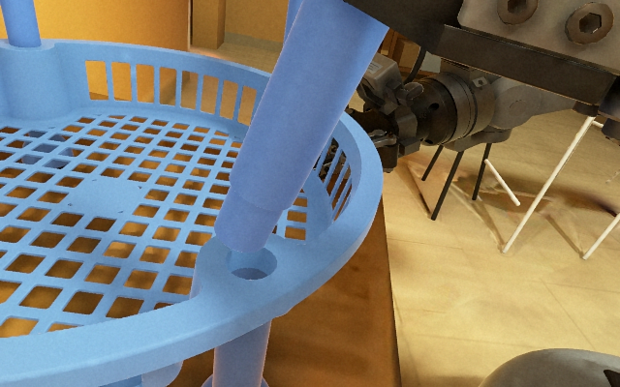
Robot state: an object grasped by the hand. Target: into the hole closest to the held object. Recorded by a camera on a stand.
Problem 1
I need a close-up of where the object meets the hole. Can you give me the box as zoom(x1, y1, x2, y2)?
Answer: zoom(60, 7, 440, 387)
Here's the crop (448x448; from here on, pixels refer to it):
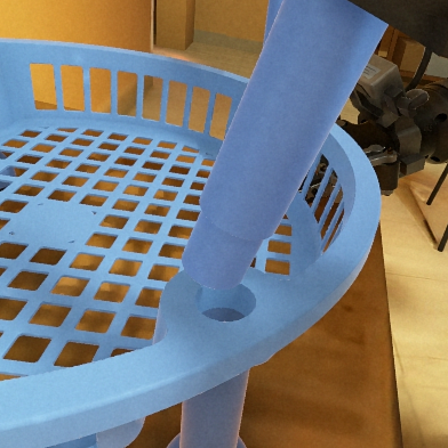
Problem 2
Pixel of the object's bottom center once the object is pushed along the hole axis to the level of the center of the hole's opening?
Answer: (207, 312)
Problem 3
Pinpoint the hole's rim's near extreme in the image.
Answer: (223, 321)
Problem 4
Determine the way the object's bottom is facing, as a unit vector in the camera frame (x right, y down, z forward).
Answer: [-0.43, 0.76, 0.48]
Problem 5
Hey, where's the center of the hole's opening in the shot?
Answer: (225, 299)
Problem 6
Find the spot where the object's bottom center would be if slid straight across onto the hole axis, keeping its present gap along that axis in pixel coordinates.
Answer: (230, 256)
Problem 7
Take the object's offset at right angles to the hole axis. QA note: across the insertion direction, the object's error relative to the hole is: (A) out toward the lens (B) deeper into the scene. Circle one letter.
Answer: A
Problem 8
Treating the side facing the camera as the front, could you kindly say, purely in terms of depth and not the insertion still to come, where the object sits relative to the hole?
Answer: In front of it
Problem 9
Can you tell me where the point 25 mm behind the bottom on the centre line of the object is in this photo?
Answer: (245, 198)
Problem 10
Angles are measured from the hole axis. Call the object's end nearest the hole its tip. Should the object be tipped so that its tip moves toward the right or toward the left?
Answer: Its tip should move toward the right.
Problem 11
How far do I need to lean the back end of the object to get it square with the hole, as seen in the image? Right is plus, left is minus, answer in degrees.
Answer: -16°
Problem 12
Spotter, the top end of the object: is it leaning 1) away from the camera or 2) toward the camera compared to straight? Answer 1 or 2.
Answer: 2
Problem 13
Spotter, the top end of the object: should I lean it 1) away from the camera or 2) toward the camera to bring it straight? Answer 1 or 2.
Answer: 1
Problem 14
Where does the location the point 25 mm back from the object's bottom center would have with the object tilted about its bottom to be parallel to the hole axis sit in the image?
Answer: (219, 190)
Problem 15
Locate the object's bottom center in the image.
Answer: (211, 268)
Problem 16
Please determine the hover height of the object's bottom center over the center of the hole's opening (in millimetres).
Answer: 17 mm
